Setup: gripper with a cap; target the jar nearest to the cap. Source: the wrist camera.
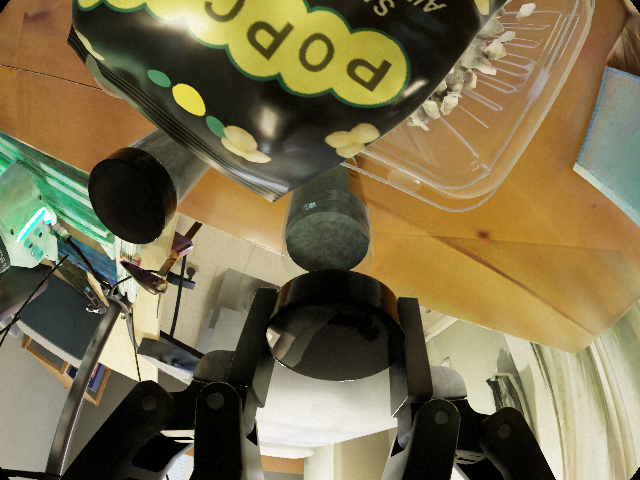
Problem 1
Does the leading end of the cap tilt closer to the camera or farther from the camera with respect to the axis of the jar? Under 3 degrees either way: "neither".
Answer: Farther
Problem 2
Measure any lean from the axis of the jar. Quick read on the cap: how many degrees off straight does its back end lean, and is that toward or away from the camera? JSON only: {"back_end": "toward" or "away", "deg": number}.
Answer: {"back_end": "toward", "deg": 6.3}
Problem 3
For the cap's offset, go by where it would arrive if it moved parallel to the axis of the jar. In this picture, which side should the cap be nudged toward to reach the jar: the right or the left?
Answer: It should be nudged toward the left.
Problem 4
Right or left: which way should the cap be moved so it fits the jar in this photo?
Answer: left
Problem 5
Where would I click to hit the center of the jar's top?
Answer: [327, 246]
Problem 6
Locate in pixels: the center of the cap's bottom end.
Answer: [335, 318]
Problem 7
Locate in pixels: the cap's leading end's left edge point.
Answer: [272, 315]
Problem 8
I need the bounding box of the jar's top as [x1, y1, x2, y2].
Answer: [286, 212, 367, 274]
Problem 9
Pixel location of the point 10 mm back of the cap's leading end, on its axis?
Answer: [334, 342]
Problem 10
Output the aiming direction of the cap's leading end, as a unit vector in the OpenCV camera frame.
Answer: [0.09, -0.54, 0.84]
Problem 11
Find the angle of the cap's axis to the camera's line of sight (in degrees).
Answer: 49.4 degrees
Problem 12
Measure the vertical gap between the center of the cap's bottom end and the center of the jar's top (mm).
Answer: 38.3 mm
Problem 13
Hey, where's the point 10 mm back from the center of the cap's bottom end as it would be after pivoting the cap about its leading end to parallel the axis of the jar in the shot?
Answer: [336, 344]
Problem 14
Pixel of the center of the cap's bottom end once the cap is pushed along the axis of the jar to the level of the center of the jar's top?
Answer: [333, 246]
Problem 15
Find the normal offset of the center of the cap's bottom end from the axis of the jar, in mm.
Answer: 2.9 mm
